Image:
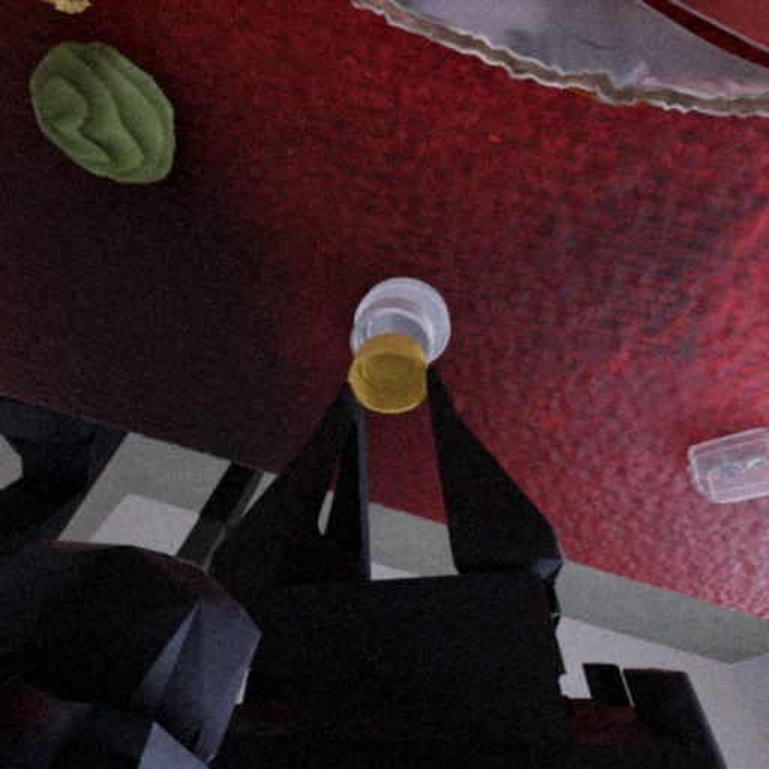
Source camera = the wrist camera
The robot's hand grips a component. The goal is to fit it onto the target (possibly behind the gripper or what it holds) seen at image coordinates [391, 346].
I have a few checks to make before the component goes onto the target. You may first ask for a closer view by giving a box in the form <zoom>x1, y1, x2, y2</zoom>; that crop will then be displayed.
<zoom>280, 280, 460, 460</zoom>
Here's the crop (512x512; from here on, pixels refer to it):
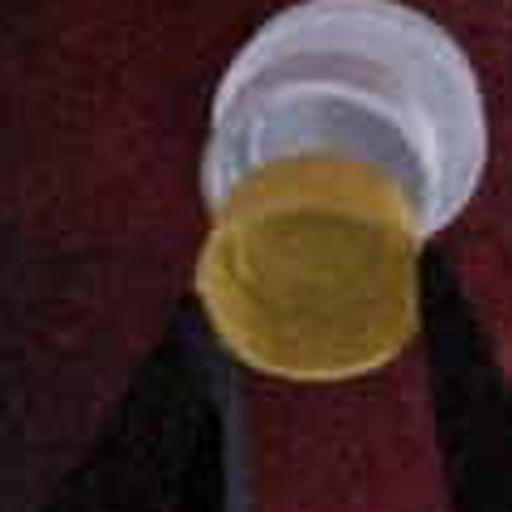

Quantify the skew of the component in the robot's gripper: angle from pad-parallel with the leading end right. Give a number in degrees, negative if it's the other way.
0

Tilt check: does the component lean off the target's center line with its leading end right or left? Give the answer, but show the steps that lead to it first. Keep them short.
Leading end at (315,238)
10 mm back along its center line: (313,281)
If it were straight, that would be at (305,279)
The difference has a component of 7.7 px right
At about 7.27 px/mm, that's 7.7 / 7.27 = 1.1 mm
Its back end leans asin(1.1 / 10) = 6° that way, so its leading end points left
Final answer: Left

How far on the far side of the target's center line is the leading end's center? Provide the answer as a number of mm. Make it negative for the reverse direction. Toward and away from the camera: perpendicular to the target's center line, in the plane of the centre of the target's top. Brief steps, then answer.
Leading end at (315,238), target at (317,191)
Gap along the axis ≈ 4.8 mm
Pushed straight on, it lands at (319,220)
Its miss has a component of 27.2 px to the far side
Scale that way ≈ 5.66 px/mm
Offset = 27.2 / 5.66 = 4.8 mm
Final answer: 4.8

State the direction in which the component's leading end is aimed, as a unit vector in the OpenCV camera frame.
[0.05, -0.64, 0.77]
